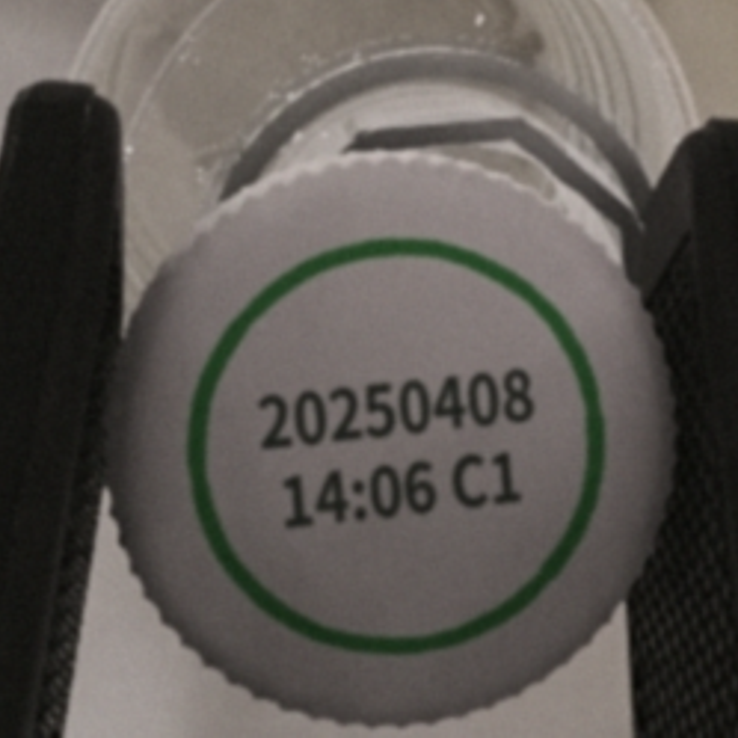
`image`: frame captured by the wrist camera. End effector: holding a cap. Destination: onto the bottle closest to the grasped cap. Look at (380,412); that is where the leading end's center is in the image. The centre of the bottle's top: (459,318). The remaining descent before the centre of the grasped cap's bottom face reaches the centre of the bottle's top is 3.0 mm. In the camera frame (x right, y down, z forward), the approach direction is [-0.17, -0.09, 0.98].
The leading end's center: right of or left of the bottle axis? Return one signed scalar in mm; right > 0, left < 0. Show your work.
Leading end at (380,412), bottle at (459,318)
Gap along the axis ≈ 3.0 mm
Pushed straight on, it lands at (376,401)
Its miss has a component of 83.0 px left
Scale that way ≈ 16.46 px/mm
Offset = 83.0 / 16.46 = 5.0 mm
Final answer: -5.0
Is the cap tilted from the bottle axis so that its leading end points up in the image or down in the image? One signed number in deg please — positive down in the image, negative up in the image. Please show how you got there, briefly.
Leading end at (380,412)
10 mm back along its center line: (393,435)
If it were straight, that would be at (392,451)
The difference has a component of 15.2 px up in the image
At about 17.89 px/mm, that's 15.2 / 17.89 = 0.8 mm
Its tail end leans asin(0.8 / 10) = 5° that way, so its leading end points down in the image
Final answer: 5
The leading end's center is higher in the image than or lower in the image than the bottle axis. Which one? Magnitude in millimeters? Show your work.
Leading end at (380,412), bottle at (459,318)
Gap along the axis ≈ 3.0 mm
Pushed straight on, it lands at (376,401)
Its miss has a component of 80.3 px down in the image
Scale that way ≈ 16.22 px/mm
Offset = 80.3 / 16.22 = 5.0 mm
Final answer: lower, 5.0 mm
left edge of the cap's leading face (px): (111,422)
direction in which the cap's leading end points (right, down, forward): [-0.17, -0.01, 0.99]
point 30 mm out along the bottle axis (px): (524,427)
